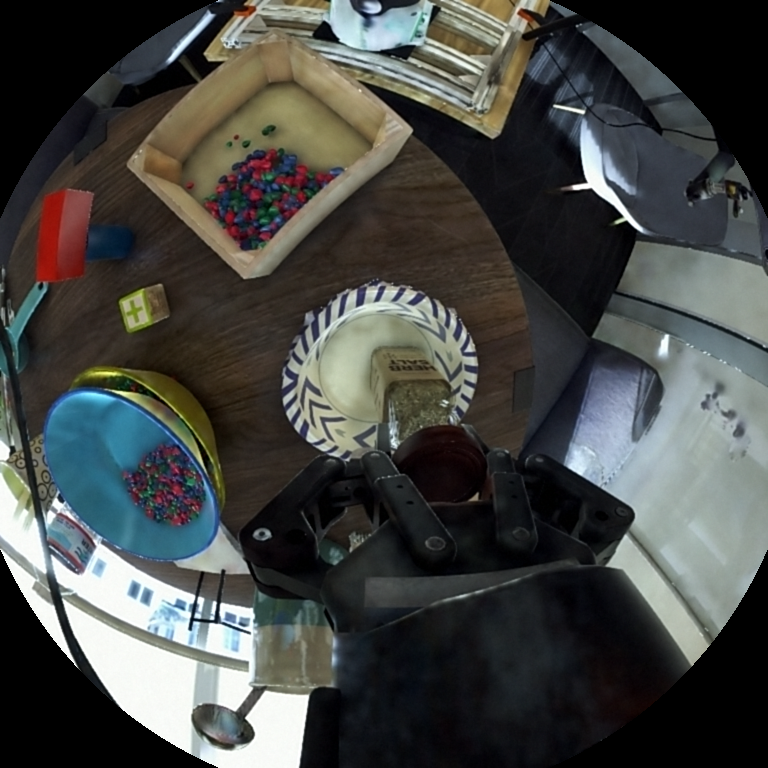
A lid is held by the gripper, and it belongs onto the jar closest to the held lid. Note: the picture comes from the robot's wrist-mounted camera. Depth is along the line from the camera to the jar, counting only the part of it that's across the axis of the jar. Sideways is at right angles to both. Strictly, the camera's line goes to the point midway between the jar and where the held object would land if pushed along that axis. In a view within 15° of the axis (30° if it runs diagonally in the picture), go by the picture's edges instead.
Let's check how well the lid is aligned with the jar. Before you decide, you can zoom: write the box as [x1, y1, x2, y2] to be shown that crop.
[350, 380, 500, 530]
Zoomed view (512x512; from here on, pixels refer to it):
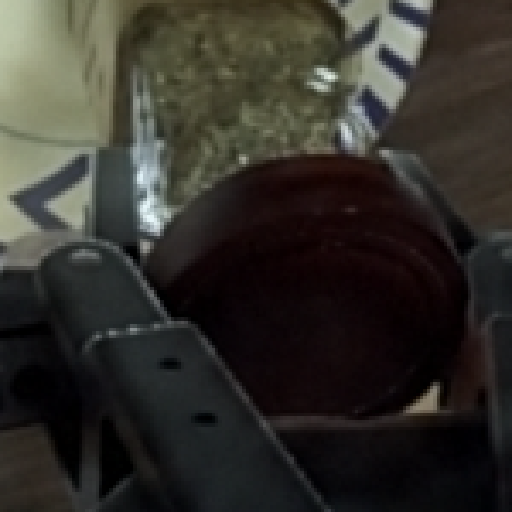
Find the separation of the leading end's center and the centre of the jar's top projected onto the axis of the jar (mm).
24
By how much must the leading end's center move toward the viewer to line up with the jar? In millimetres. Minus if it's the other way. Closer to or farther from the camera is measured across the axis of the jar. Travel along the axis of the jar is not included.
-7
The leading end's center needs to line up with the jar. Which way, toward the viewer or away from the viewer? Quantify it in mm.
7 mm away
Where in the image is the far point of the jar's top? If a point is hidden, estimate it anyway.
(316, 279)
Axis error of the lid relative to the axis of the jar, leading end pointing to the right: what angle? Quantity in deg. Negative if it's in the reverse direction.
8
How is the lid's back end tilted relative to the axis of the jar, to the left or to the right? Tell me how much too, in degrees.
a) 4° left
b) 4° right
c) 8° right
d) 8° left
d
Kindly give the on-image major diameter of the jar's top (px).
230
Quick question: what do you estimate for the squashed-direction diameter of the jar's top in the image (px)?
174
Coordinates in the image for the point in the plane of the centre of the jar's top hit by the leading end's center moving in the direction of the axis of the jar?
(247, 184)
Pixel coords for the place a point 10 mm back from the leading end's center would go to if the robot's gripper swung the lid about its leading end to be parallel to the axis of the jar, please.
(319, 330)
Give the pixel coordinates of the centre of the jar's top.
(279, 206)
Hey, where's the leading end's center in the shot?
(296, 282)
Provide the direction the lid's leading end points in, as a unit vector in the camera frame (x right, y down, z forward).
[-0.02, -0.42, 0.91]
